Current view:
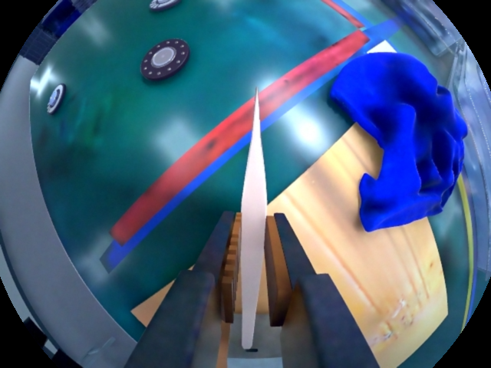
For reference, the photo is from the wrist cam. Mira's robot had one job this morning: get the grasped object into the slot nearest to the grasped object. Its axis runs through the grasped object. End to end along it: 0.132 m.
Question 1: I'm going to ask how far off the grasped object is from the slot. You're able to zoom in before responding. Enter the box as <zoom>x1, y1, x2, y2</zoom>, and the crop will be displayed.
<zoom>210, 260, 310, 360</zoom>
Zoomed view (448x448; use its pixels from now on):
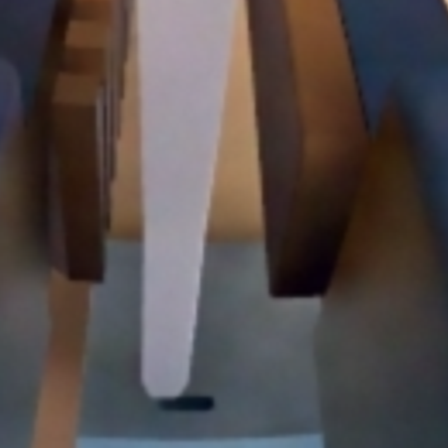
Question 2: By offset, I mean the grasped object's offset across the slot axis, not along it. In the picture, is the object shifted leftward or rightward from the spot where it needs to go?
It's shifted leftward.
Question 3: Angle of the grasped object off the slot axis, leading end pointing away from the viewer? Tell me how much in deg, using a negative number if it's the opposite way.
-1.0
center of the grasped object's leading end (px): (164, 392)
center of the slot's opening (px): (186, 403)
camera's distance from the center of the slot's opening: 11.4 cm
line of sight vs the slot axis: 37.7 degrees
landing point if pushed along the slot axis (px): (163, 400)
